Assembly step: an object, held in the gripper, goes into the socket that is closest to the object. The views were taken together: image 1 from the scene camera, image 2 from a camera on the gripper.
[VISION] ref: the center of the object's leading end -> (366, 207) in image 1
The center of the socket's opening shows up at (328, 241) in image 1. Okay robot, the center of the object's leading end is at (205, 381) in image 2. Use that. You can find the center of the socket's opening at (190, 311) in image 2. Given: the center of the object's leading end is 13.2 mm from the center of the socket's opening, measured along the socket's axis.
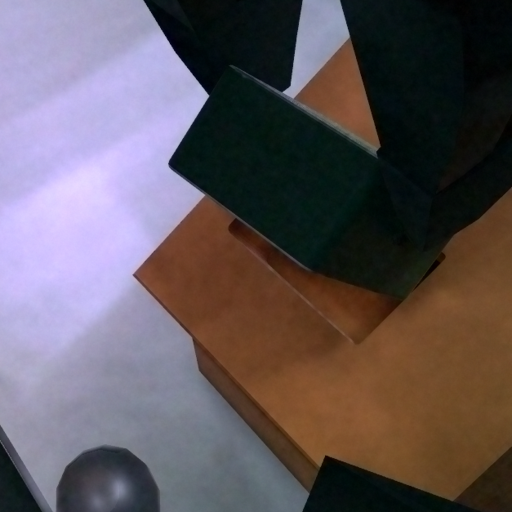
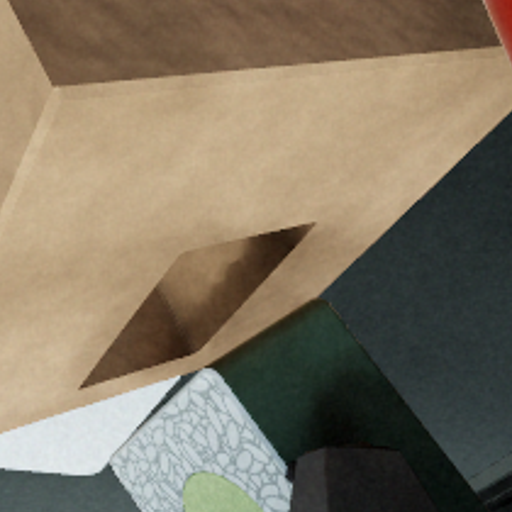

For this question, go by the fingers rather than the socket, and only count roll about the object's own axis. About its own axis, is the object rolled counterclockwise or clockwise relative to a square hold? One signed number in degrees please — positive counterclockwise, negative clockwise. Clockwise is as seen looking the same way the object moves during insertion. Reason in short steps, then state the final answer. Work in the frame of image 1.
Across its leading end, its midline runs from (334, 252) to (398, 160)
Square in the fingers, that would run from (332, 250) to (401, 162)
So it's rolled about 4° counterclockwise
Answer: 4
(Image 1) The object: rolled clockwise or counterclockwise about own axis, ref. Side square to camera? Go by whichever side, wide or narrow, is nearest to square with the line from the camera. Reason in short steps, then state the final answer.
Across its leading end, its midline runs from (334, 252) to (398, 160)
Square to the camera, that would run from (340, 255) to (392, 157)
So it's rolled about 8° clockwise
Answer: clockwise
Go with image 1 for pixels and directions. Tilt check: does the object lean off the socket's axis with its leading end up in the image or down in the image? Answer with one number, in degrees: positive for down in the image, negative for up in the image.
-5
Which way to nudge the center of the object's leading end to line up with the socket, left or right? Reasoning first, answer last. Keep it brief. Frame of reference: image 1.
Leading end at (366, 207), socket at (328, 241)
Gap along the axis ≈ 13.2 mm
Pushed straight in, it lands at (386, 230)
Its miss has a component of 58.9 px right
Scale that way ≈ 5.07 px/mm
Offset = 58.9 / 5.07 = 11.6 mm
Answer: left
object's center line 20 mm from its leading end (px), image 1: (312, 182)
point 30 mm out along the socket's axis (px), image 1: (273, 187)
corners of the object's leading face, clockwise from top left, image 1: (328, 118), (477, 209), (406, 304), (270, 205)
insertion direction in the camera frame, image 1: [0.59, 0.30, 0.75]
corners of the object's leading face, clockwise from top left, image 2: (104, 460), (205, 363), (323, 288), (205, 393)
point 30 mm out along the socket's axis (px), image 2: (284, 489)
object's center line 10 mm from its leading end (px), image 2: (249, 441)
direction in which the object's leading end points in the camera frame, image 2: [-0.58, -0.81, 0.10]
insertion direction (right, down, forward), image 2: [-0.45, -0.86, 0.24]
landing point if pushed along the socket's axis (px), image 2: (162, 298)
